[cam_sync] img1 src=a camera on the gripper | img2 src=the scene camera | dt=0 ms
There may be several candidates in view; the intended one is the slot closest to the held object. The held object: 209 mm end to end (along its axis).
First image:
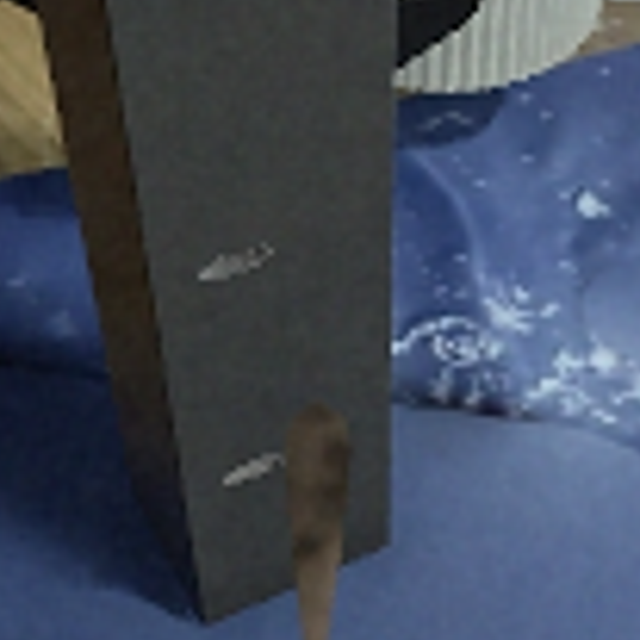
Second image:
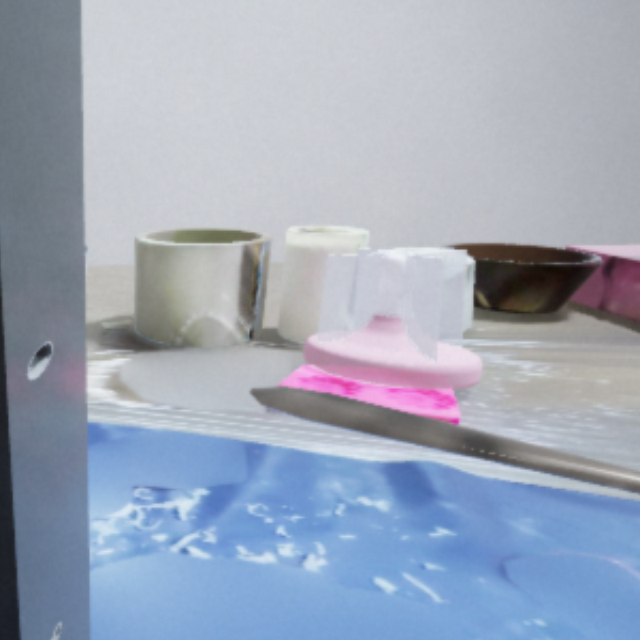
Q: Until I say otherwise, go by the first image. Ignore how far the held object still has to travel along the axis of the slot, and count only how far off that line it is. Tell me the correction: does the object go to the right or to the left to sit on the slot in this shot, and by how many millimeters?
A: To the right, 1.0 millimeters
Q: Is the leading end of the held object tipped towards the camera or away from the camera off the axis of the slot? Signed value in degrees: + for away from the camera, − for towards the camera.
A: +10.5
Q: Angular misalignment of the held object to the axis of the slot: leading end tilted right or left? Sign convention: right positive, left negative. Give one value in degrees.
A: +24.7
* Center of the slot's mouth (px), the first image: (235, 263)
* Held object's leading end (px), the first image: (318, 402)
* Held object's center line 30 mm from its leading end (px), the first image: (316, 570)
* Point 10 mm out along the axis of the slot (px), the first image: (261, 303)
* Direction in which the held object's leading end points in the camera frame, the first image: [-0.03, -0.73, 0.68]
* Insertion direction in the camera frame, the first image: [-0.48, -0.66, 0.58]
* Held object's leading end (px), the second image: (252, 390)
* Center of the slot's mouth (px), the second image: (40, 360)
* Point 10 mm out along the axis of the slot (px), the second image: (107, 364)
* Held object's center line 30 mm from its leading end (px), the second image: (519, 453)
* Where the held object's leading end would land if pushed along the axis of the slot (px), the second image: (40, 374)
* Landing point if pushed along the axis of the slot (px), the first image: (234, 273)
